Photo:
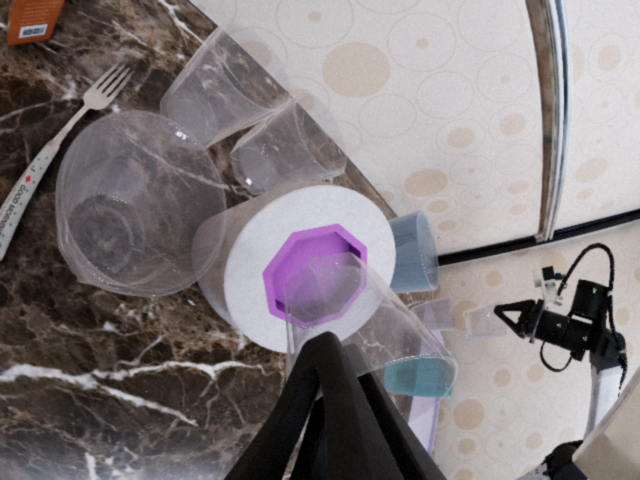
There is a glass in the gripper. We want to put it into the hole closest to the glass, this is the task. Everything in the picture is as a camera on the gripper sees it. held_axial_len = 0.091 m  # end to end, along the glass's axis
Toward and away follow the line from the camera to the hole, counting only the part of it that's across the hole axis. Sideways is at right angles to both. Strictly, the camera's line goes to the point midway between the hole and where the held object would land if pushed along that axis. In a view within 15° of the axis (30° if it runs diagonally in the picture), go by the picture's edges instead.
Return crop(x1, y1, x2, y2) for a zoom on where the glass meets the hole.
crop(210, 140, 470, 400)
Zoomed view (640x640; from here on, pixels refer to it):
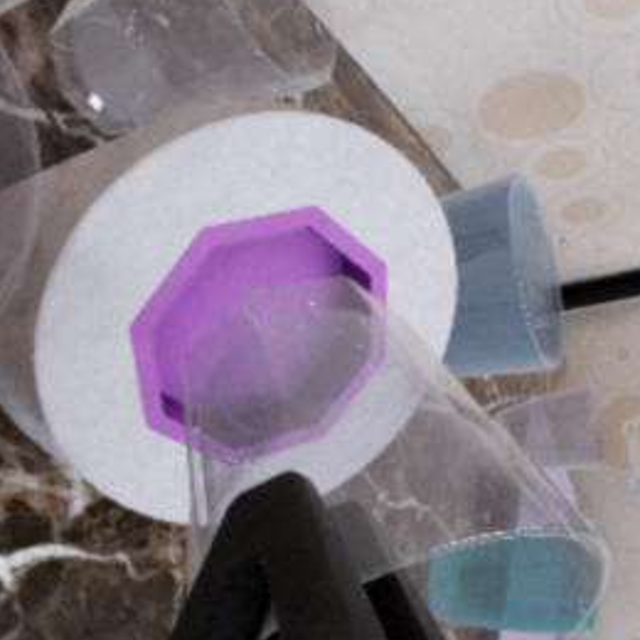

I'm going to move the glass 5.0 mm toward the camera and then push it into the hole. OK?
Not yet. Tilt the glass's back end 13.4° right, pivoting on its leading end. Then make that move, and slide it straight in.

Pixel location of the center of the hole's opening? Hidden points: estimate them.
(269, 345)

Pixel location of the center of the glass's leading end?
(297, 375)

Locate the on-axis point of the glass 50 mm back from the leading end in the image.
(353, 513)

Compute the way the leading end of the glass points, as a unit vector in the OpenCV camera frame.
[-0.23, -0.48, 0.85]

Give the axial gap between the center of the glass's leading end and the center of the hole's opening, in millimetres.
12.4 mm

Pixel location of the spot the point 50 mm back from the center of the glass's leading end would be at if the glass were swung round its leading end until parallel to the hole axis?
(392, 479)

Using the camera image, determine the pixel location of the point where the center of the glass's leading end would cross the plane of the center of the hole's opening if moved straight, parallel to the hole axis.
(278, 355)
